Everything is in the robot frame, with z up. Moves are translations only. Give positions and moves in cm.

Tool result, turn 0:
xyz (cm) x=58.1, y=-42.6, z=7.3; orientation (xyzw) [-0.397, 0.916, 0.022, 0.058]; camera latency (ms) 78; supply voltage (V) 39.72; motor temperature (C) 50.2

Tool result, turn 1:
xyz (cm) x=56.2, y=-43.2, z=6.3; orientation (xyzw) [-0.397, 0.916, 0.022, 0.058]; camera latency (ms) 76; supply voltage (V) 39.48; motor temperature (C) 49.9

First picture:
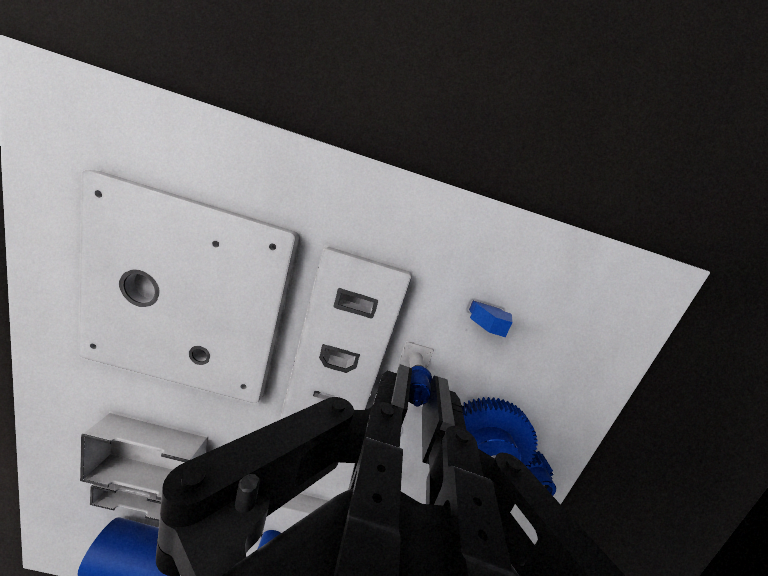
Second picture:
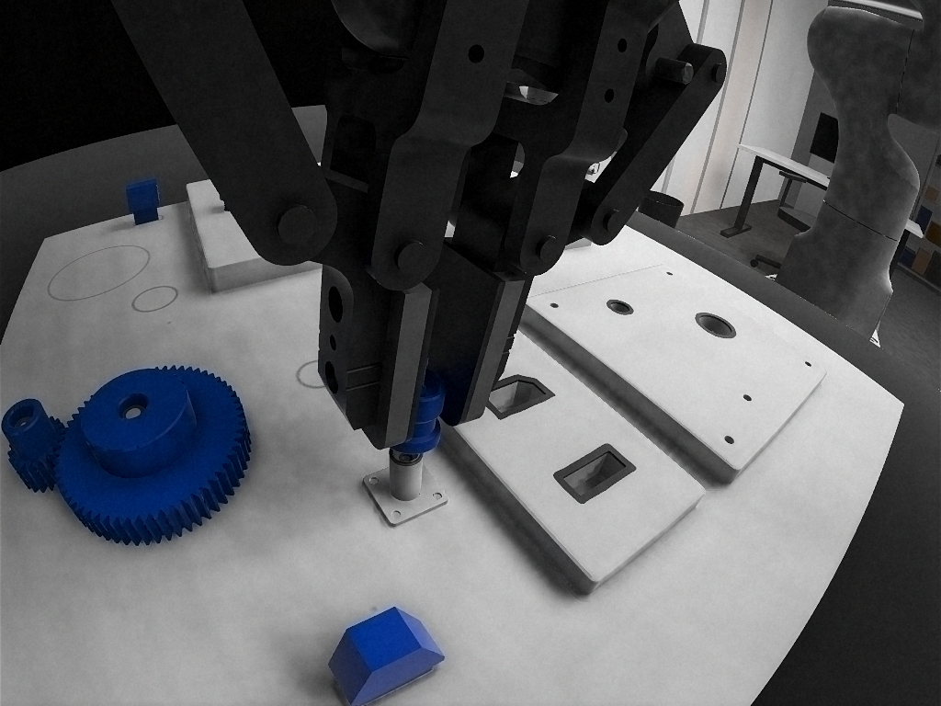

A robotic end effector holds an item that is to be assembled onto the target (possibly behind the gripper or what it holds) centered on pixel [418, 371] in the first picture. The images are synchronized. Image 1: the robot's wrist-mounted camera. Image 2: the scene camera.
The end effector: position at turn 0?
x=58.1, y=-42.6, z=7.3
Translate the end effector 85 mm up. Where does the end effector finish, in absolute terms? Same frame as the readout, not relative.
x=56.2, y=-43.2, z=14.8
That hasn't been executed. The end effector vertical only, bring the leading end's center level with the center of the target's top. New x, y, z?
x=56.2, y=-43.2, z=5.7
